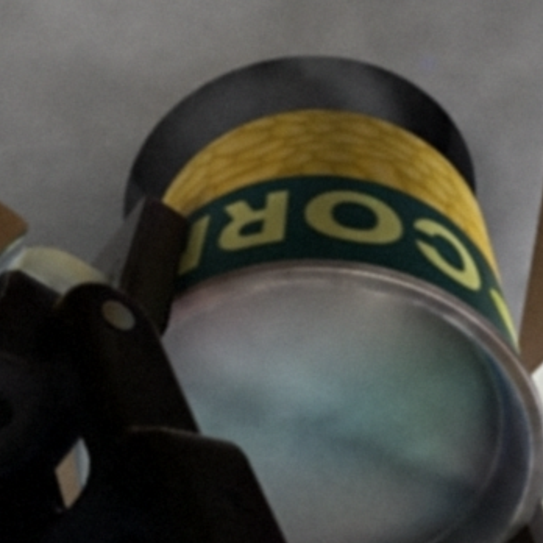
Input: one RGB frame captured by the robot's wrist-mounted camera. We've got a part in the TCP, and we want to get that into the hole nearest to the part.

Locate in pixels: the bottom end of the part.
(320, 264)

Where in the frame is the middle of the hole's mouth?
(304, 214)

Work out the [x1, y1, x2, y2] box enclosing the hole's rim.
[123, 55, 474, 347]

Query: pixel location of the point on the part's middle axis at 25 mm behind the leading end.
(318, 340)

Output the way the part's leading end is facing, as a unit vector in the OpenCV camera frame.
[-0.04, -0.41, 0.91]

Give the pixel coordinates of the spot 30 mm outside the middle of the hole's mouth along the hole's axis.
(321, 316)

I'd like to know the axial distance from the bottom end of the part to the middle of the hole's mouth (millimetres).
7.1

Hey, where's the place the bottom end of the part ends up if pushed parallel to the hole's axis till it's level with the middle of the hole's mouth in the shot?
(316, 242)

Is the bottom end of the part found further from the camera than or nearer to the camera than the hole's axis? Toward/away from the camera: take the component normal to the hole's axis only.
further

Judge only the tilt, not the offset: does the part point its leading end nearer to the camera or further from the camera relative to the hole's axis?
further

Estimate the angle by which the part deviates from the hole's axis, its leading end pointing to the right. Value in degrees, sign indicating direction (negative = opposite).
6

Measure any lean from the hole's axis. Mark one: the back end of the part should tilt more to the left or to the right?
right

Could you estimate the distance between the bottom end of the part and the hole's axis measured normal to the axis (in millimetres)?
7.2
